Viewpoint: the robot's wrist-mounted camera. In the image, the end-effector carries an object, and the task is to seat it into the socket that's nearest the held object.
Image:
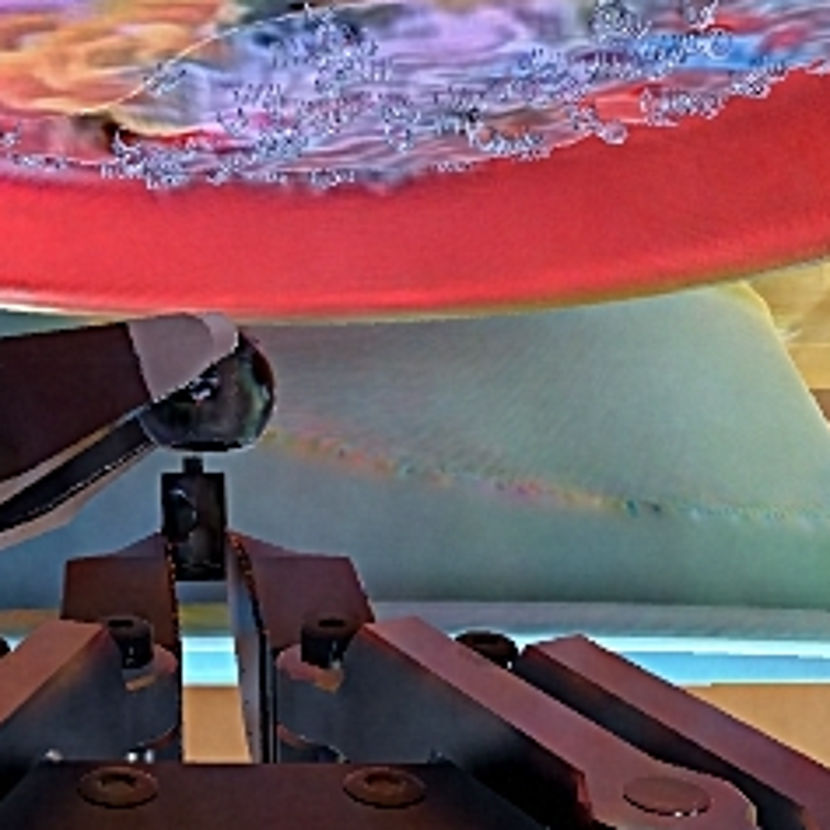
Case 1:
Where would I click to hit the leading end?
[192, 457]
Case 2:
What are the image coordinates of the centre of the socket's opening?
[206, 446]
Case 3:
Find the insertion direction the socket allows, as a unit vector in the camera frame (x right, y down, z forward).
[0.00, -0.96, 0.29]
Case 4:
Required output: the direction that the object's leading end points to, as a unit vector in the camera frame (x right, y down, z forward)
[-0.01, -0.98, 0.20]
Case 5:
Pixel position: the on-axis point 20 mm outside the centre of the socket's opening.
[210, 609]
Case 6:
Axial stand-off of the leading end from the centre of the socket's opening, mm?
1.0 mm
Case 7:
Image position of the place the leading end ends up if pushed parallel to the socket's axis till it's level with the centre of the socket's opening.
[192, 449]
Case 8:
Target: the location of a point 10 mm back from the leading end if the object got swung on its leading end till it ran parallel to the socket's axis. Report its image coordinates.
[194, 536]
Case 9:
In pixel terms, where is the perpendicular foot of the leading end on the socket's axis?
[206, 454]
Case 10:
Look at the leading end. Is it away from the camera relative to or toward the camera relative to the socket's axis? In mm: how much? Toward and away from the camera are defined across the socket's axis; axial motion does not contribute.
Hard to tell from this view: probably between 1.0 mm toward and 12.0 mm away. A closer look or another angle would help.
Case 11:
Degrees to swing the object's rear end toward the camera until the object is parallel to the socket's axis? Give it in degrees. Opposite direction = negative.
5.0
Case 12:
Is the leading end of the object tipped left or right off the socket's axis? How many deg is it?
left, 0.2°
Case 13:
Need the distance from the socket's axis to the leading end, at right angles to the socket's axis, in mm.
2.9 mm
